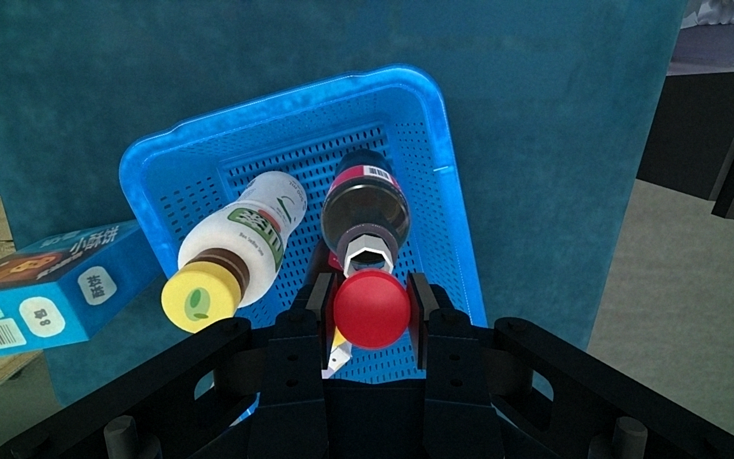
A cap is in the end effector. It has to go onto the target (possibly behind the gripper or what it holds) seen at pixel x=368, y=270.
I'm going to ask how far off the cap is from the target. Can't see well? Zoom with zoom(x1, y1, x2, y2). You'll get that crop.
zoom(290, 200, 440, 350)
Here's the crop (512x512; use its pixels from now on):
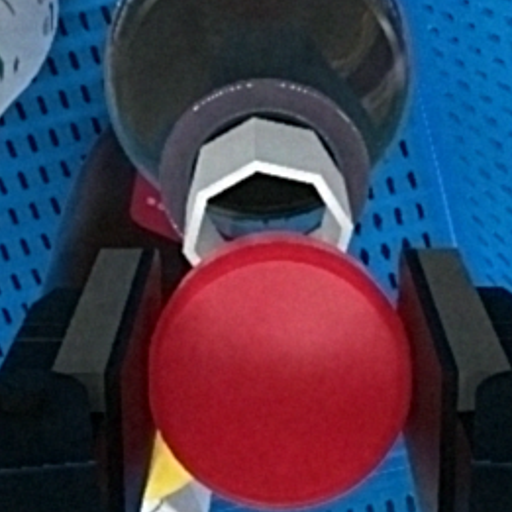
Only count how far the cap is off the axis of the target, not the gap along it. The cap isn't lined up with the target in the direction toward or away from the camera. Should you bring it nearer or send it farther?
Nearer
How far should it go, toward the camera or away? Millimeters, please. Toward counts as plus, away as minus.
+2.8 mm
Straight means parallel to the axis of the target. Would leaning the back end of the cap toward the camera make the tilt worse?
Yes
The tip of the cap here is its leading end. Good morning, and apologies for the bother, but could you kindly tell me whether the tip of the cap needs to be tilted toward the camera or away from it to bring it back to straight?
Toward
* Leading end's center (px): (278, 350)
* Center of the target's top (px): (268, 239)
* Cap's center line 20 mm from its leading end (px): (279, 378)
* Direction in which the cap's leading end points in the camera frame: [0.00, 0.04, 1.00]
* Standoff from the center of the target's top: 26.7 mm
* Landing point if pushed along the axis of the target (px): (272, 255)
